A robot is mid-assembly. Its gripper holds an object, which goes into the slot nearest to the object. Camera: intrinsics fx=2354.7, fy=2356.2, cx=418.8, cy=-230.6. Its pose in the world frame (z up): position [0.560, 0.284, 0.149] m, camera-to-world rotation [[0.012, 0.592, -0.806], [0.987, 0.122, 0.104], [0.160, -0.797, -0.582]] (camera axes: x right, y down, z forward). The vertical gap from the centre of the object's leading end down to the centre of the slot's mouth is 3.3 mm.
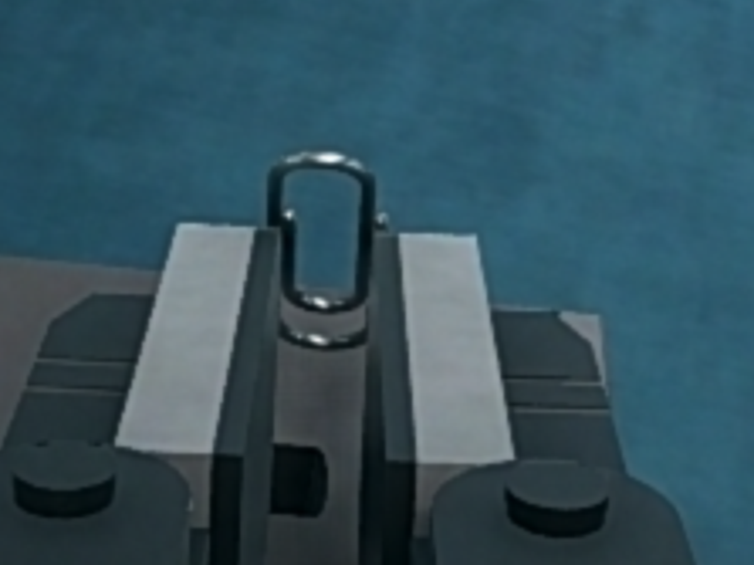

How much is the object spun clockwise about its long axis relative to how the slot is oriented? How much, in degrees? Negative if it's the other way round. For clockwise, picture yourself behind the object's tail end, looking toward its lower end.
2.5
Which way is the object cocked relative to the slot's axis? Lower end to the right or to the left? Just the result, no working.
right
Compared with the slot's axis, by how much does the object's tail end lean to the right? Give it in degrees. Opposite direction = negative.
-4.6
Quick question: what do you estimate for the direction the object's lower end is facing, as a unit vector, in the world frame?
[-0.28, 0.11, -0.95]
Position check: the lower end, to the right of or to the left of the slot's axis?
right
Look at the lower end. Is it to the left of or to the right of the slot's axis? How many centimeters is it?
right, 0.42 cm
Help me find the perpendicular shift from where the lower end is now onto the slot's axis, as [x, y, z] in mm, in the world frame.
[9.3, -5.4, 0.0]
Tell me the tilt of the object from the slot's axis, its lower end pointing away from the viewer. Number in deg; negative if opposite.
16.9
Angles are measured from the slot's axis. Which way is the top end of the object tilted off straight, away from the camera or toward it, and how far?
Toward the camera, 16.9 degrees
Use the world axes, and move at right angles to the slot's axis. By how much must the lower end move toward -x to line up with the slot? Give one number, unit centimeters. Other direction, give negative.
-0.93
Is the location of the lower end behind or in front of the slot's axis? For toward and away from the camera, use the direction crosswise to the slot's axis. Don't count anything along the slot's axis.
behind
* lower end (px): (322, 345)
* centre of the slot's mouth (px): (236, 474)
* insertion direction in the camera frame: [-0.16, 0.80, 0.58]
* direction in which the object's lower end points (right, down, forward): [-0.04, 0.61, 0.79]
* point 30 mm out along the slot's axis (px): (291, 174)
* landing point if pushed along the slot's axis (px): (316, 375)
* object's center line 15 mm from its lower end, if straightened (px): (352, 202)
